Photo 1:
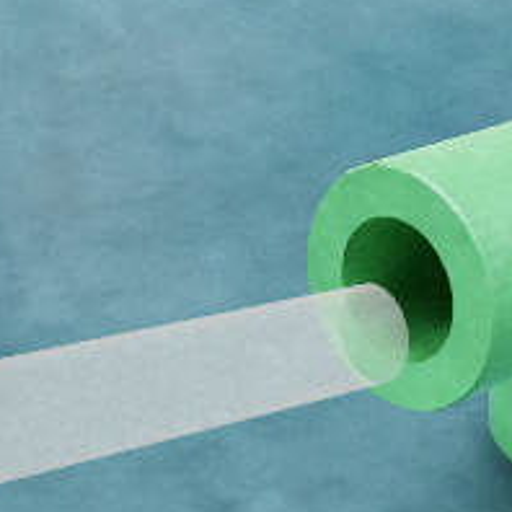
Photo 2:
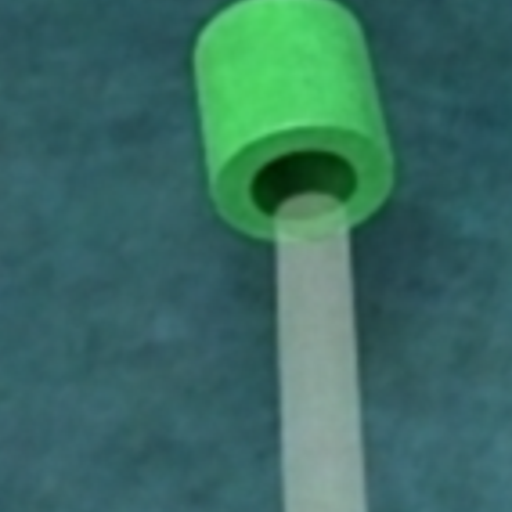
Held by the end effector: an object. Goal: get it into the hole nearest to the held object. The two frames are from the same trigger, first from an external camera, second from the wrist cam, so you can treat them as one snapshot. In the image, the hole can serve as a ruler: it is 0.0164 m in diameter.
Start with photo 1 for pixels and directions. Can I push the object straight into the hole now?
No. Tilt the object's rear end 6° toward the bottom of the picture, pivoting on its leading end. Move the object 4 mm toward the top of the picture and 3 mm toward the viewer. Then guide it straight in.
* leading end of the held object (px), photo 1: (374, 333)
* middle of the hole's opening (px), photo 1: (396, 290)
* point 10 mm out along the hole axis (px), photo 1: (330, 314)
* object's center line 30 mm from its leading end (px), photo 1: (140, 387)
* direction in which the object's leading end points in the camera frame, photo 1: [0.68, -0.19, 0.71]
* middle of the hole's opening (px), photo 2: (303, 185)
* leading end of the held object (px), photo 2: (311, 217)
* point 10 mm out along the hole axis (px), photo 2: (312, 235)
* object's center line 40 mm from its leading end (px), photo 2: (321, 428)
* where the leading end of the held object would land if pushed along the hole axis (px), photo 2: (308, 203)
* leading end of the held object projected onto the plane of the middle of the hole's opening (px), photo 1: (392, 326)
